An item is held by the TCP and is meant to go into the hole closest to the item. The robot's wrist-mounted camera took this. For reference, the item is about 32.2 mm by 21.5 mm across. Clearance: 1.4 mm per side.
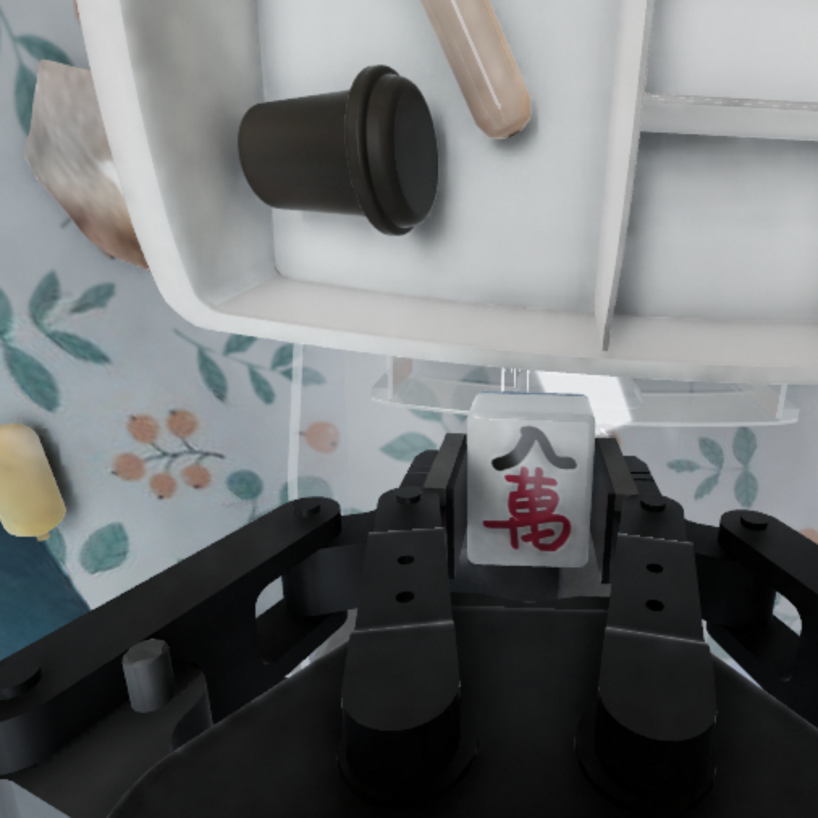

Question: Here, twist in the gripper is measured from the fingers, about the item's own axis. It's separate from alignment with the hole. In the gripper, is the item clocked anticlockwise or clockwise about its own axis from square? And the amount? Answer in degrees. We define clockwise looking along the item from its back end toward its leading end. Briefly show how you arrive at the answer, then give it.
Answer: Across its leading end, its midline runs from (472, 545) to (584, 549)
Square in the fingers, that would run from (472, 545) to (583, 548)
So it's rolled about 0°
Final answer: 0°
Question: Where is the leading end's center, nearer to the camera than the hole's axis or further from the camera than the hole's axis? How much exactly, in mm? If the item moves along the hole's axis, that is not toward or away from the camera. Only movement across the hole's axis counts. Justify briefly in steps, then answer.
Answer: Leading end at (528, 547), hole at (501, 573)
Gap along the axis ≈ 7.6 mm
Pushed straight in, it lands at (527, 570)
Its miss has a component of 3.4 px further from the camera
Scale that way ≈ 2.04 px/mm
Offset = 3.4 / 2.04 = 1.7 mm
Final answer: further, 1.7 mm
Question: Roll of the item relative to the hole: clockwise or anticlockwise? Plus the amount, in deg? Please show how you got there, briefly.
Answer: Across its leading end, its midline runs from (472, 545) to (584, 549)
Matched to the hole, that would run from (472, 546) to (583, 548)
So it's rolled about 1° clockwise
Final answer: clockwise, 1°
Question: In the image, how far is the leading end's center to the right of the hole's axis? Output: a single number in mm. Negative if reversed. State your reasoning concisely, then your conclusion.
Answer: Leading end at (528, 547), hole at (501, 573)
Gap along the axis ≈ 7.6 mm
Pushed straight in, it lands at (527, 570)
Its miss has a component of 25.9 px to the right
Scale that way ≈ 3.5 px/mm
Offset = 25.9 / 3.5 = 7.4 mm
Final answer: 7.4
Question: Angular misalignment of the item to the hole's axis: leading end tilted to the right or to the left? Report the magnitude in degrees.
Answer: right, 1°
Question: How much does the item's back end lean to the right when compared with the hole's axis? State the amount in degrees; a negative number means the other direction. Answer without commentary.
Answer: -1
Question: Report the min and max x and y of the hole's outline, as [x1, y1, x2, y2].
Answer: [432, 548, 564, 602]
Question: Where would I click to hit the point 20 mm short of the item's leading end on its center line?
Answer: (529, 482)
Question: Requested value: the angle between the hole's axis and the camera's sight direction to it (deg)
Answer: 56°
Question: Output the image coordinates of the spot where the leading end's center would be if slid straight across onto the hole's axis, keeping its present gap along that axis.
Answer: (501, 549)
